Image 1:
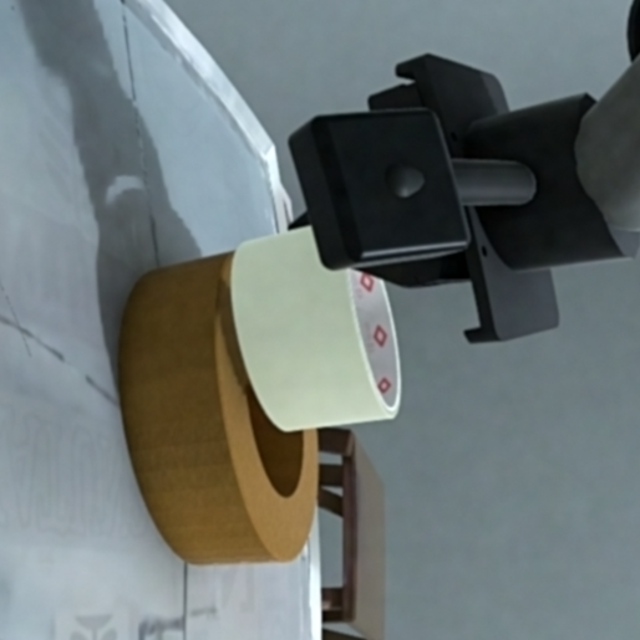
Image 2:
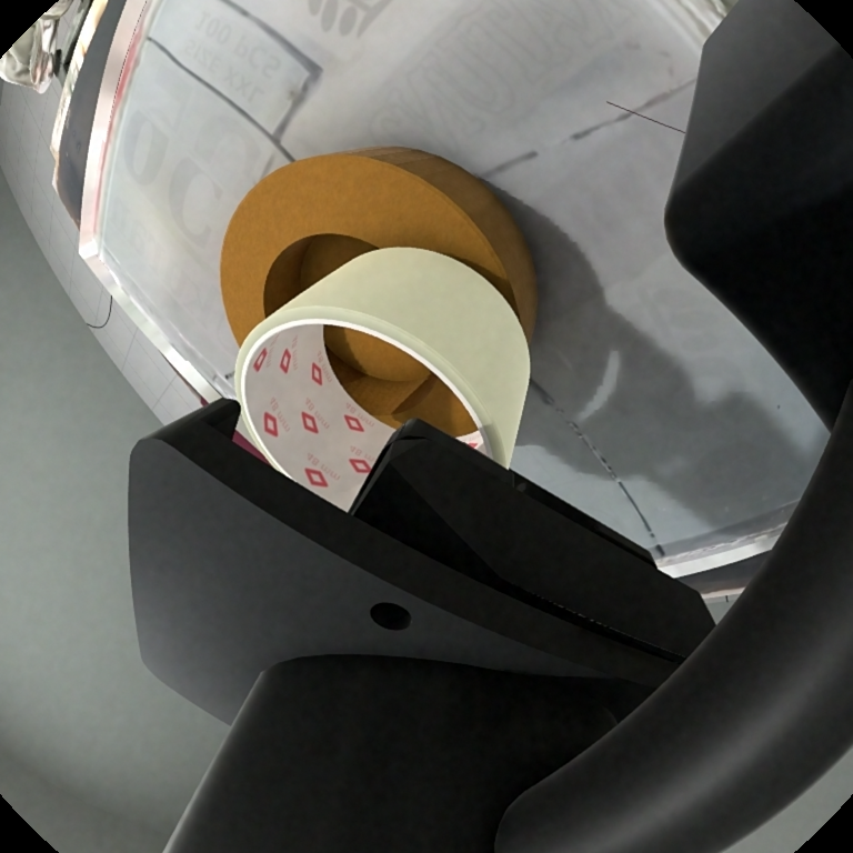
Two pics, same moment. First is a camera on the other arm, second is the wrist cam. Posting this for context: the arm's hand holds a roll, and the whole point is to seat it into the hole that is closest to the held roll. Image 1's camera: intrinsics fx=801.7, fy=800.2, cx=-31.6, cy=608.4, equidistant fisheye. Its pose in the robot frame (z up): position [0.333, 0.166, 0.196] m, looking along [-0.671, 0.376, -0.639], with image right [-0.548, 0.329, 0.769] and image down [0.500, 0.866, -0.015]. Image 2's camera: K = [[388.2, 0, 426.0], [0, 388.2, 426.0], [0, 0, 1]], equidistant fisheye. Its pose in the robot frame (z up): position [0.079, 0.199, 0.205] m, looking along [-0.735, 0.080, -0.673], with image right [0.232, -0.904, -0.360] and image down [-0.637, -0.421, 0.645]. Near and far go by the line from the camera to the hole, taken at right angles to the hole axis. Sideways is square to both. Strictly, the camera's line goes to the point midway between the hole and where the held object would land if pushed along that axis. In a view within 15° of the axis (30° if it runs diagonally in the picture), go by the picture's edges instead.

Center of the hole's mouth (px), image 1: (276, 404)
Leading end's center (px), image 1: (271, 335)
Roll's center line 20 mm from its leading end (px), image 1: (313, 327)
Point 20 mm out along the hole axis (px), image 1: (318, 399)
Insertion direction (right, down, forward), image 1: [-0.77, 0.02, 0.64]
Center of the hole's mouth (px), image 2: (343, 334)
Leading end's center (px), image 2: (413, 359)
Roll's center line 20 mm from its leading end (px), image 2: (391, 390)
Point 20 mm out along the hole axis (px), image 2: (316, 360)
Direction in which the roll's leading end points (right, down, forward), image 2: [0.32, -0.64, 0.70]
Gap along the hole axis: 7.6 mm
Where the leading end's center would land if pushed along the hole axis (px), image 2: (420, 349)
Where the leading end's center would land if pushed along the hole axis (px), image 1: (255, 338)

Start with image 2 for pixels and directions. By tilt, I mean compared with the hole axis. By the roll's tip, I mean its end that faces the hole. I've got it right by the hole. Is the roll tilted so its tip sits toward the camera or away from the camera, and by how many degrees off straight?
Tip away from the camera, 3°

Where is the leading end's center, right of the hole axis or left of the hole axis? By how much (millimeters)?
Right, 26.9 mm

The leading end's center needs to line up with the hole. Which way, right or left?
Left
